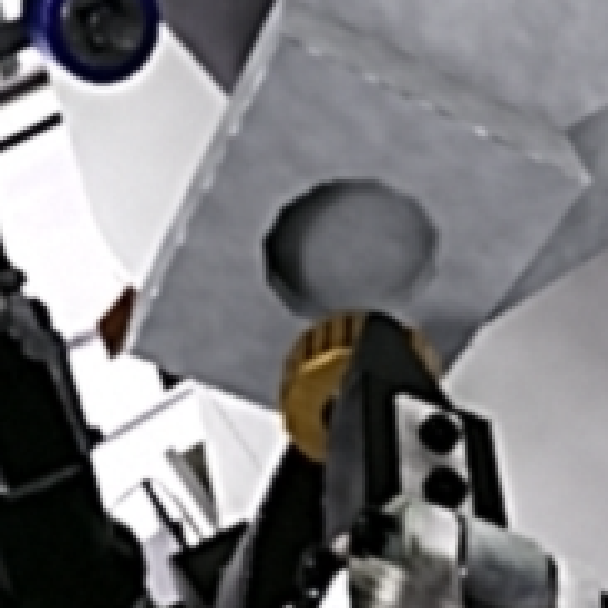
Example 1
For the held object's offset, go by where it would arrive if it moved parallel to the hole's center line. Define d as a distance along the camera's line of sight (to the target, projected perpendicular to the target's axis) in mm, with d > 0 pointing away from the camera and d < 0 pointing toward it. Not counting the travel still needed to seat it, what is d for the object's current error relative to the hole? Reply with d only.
13.9
